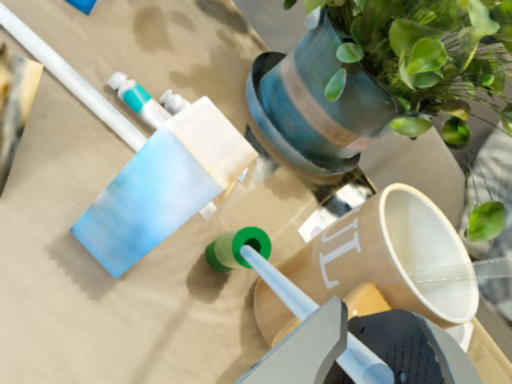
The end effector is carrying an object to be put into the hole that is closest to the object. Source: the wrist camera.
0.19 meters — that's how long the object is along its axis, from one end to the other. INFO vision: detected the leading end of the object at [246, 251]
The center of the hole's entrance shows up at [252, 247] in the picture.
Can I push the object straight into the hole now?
Not yet. Swing the object's back end 9° up in the image and 10° away from the camera, pivoting on its leading end. Shift the object 2.2 mm up in the image and 5.7 mm away from the camera. Then guide it straight in.
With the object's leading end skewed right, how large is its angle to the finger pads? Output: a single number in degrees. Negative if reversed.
0
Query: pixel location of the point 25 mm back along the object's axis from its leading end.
[252, 257]
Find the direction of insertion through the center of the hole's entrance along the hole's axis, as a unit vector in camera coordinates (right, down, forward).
[-0.33, 0.13, 0.93]
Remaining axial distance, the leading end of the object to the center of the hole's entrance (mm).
4.8 mm
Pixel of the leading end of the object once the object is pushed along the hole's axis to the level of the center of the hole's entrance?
[243, 251]
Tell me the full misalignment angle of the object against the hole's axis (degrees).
13
